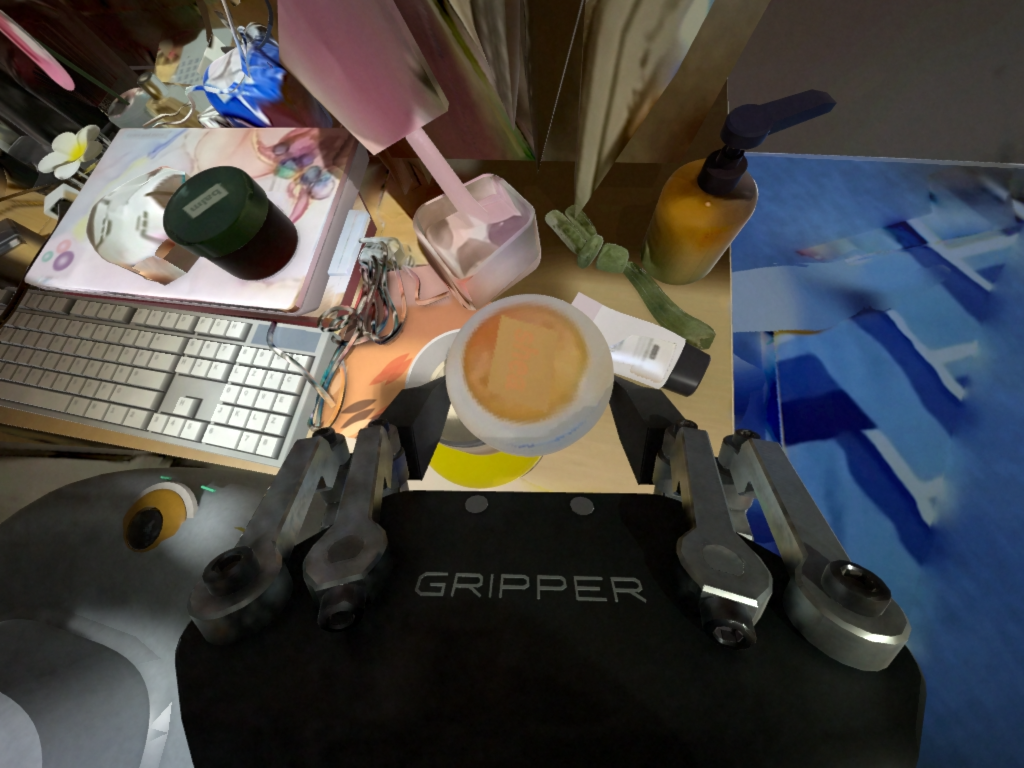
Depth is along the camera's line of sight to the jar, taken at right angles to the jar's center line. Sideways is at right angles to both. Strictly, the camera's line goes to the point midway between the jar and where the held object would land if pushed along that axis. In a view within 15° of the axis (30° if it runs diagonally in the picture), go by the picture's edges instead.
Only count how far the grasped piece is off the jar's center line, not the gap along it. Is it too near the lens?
Yes
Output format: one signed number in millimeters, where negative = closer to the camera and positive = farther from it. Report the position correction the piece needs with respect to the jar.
20
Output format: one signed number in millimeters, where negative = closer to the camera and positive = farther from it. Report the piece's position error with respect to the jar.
-20
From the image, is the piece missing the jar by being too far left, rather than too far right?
No
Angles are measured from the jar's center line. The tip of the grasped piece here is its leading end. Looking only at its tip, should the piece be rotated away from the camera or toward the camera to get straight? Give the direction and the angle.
Toward the camera, 3°
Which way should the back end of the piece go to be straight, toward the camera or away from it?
Away from the camera, by 3°.
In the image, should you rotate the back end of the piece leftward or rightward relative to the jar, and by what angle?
Leftward, 3°
